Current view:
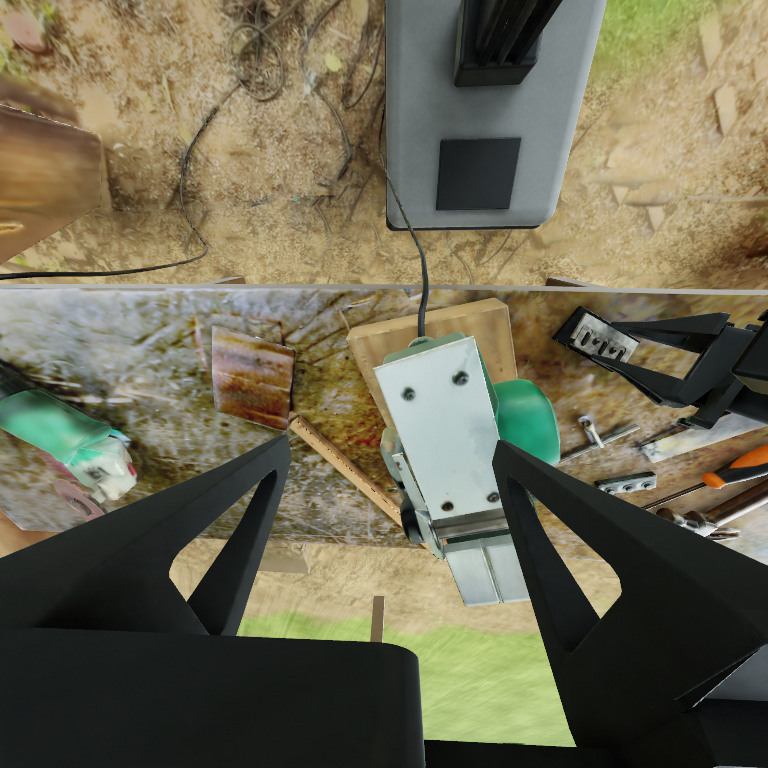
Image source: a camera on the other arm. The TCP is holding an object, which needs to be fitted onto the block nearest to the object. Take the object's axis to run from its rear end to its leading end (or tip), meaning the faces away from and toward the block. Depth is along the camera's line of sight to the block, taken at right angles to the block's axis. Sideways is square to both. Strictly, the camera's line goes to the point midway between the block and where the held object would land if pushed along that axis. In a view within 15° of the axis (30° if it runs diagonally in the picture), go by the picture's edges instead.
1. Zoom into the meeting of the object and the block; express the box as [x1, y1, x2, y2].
[540, 290, 690, 440]
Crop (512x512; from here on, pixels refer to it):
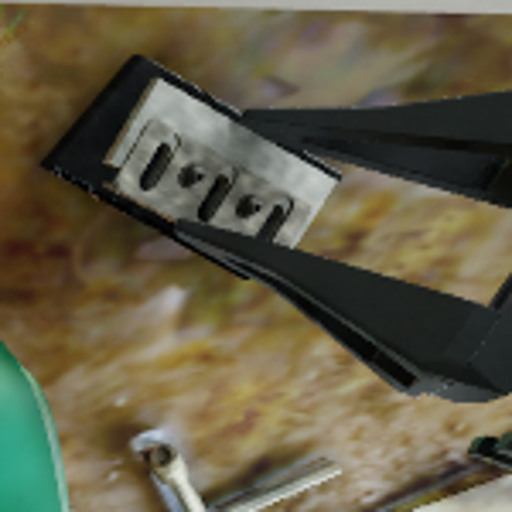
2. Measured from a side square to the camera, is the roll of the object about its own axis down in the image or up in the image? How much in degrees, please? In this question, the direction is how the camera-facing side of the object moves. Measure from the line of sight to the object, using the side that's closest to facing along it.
up, 16°
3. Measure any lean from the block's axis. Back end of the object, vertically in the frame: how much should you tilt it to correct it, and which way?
16°, down
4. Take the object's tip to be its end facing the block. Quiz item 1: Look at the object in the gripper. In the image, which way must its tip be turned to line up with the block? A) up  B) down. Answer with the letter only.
A
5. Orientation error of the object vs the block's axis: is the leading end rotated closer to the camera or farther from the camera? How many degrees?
closer, 6°
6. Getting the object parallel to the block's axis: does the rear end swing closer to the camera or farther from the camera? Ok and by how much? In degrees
closer, 6°
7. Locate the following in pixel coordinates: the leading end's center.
x=212, y=179
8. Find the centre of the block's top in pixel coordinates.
x=195, y=172
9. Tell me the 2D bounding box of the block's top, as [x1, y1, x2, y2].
[45, 56, 348, 276]
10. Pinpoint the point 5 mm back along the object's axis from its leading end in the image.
x=227, y=181
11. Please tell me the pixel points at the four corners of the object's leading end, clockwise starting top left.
x=151, y=77, x=329, y=179, x=268, y=273, x=91, y=180
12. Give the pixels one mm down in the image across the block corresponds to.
3.4
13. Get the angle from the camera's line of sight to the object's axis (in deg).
48°
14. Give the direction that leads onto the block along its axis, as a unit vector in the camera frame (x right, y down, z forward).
[0.06, -0.47, 0.88]
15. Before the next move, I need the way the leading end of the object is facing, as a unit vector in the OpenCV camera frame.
[-0.14, -0.28, 0.95]
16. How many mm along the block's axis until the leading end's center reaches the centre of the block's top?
8.4 mm
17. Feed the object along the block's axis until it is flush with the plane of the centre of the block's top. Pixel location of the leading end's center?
x=196, y=171
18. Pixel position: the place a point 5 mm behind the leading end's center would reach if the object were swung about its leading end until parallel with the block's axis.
x=223, y=184
